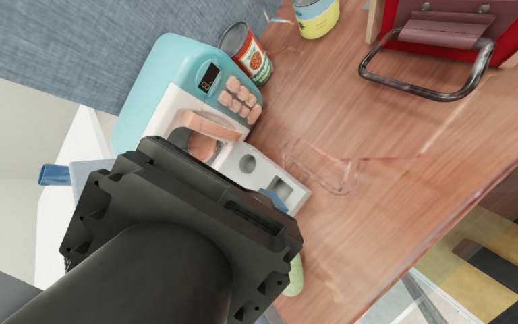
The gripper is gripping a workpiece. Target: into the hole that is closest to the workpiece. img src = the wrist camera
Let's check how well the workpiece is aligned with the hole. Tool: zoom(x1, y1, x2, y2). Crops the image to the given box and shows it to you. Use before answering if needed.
zoom(190, 140, 330, 280)
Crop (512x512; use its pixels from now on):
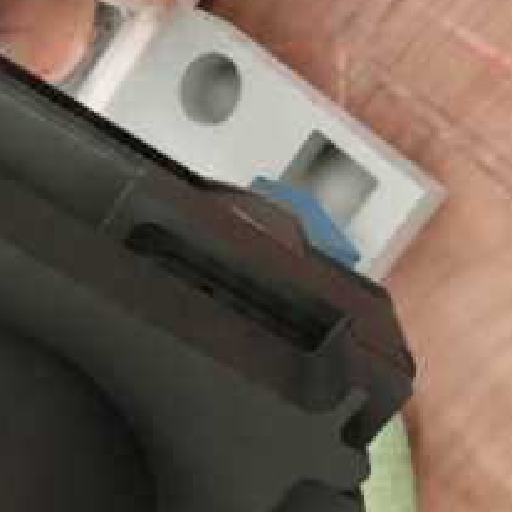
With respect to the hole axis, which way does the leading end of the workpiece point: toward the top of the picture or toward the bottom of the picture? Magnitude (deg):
10.8° down
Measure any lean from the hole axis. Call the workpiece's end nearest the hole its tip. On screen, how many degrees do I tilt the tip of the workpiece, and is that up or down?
10.8°, up
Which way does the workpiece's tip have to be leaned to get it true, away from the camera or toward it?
Away
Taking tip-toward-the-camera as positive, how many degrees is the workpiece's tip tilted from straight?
8.5 degrees
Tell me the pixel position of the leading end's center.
(306, 254)
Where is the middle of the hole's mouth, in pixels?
(321, 187)
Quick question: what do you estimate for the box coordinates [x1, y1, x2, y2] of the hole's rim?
[267, 127, 381, 250]
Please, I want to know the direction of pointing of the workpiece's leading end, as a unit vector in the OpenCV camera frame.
[0.62, 0.31, 0.72]
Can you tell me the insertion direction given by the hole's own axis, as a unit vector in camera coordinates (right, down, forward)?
[0.49, 0.17, 0.86]
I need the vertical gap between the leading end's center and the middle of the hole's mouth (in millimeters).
13
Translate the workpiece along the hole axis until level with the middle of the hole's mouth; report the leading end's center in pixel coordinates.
(321, 250)
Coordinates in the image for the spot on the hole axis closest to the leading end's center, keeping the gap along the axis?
(307, 187)
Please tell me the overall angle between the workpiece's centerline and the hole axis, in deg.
13.7
